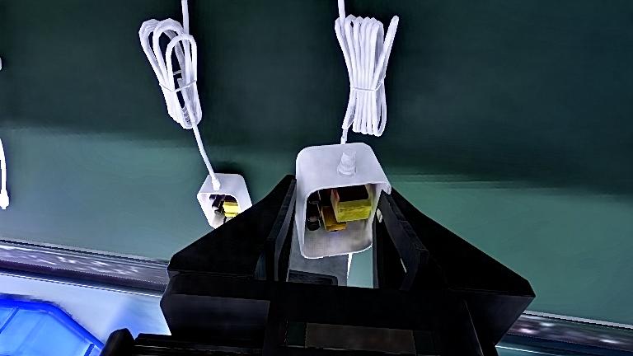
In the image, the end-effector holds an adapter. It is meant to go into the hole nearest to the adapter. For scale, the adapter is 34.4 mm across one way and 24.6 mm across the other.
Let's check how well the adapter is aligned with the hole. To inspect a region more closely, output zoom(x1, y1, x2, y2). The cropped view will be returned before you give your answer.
zoom(180, 66, 470, 356)
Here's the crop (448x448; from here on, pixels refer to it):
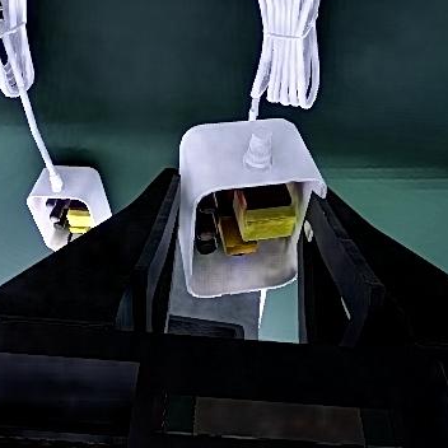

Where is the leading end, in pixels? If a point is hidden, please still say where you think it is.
(233, 260)

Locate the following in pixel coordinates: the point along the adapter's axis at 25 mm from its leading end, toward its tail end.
(242, 208)

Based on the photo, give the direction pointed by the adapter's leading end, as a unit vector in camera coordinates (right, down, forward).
[-0.07, 0.70, 0.71]

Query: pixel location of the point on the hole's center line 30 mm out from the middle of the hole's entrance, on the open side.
(195, 312)

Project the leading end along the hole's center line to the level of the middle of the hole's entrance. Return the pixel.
(217, 357)

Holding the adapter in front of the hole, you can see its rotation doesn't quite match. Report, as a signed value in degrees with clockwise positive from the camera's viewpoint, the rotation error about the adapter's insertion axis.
-18 degrees

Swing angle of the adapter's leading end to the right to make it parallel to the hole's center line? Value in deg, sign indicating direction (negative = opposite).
0

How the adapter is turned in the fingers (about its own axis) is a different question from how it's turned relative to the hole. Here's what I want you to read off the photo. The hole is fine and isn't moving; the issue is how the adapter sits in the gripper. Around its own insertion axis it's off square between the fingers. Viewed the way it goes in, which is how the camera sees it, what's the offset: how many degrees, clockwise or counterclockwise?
14 degrees counterclockwise

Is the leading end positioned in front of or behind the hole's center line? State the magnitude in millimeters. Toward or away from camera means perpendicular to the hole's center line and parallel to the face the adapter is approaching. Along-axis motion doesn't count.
0.2 mm in front

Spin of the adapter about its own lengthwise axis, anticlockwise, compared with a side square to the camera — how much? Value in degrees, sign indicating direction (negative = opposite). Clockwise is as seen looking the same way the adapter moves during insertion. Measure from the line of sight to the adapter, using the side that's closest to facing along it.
21

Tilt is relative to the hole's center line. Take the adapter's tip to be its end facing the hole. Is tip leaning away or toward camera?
away

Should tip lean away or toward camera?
toward

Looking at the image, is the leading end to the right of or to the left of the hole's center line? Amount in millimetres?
10.6 mm right

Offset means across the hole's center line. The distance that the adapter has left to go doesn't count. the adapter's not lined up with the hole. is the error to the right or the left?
to the right
